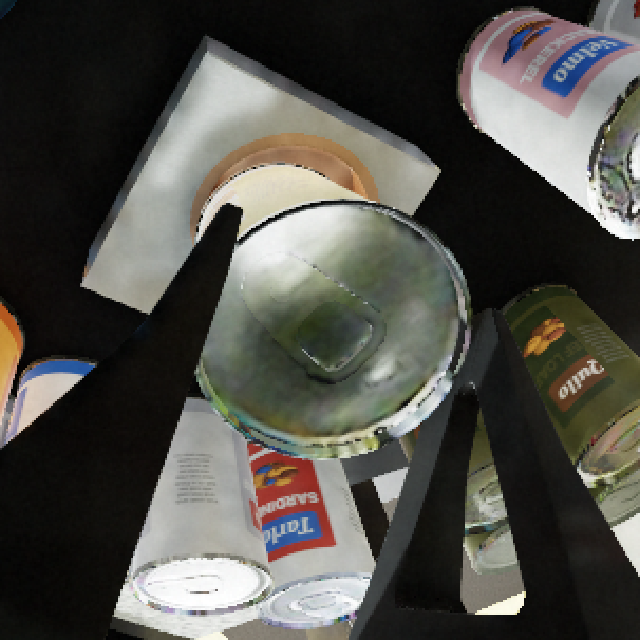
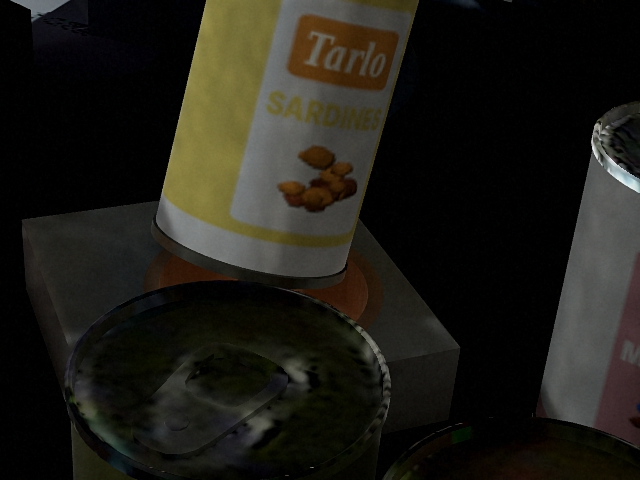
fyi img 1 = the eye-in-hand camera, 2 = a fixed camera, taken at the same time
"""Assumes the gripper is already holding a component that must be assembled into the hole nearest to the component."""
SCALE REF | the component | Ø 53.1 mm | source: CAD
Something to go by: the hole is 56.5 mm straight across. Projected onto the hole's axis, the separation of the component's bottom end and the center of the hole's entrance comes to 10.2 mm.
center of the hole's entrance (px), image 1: (287, 223)
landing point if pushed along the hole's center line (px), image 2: (247, 281)
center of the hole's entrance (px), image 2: (264, 285)
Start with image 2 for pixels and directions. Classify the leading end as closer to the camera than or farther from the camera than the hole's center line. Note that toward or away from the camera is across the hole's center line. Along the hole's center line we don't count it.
farther
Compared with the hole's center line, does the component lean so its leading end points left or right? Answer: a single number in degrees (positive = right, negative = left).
-11
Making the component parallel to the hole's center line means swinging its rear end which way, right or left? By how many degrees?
left, 11°
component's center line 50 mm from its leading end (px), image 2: (295, 68)
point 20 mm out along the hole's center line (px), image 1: (298, 254)
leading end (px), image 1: (278, 243)
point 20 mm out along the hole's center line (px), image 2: (267, 222)
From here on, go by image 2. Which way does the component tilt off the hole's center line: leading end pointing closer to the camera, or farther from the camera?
closer
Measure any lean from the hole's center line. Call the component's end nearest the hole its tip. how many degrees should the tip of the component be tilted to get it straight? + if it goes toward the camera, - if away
-16°
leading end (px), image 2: (248, 249)
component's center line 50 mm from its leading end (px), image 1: (303, 285)
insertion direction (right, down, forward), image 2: [-0.07, 0.84, 0.54]
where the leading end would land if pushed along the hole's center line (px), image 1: (273, 228)
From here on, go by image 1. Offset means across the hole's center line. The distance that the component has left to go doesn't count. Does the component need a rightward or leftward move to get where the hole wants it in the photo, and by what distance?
Rightward, 4.8 mm
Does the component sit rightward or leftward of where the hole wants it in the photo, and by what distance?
Leftward, 4.8 mm
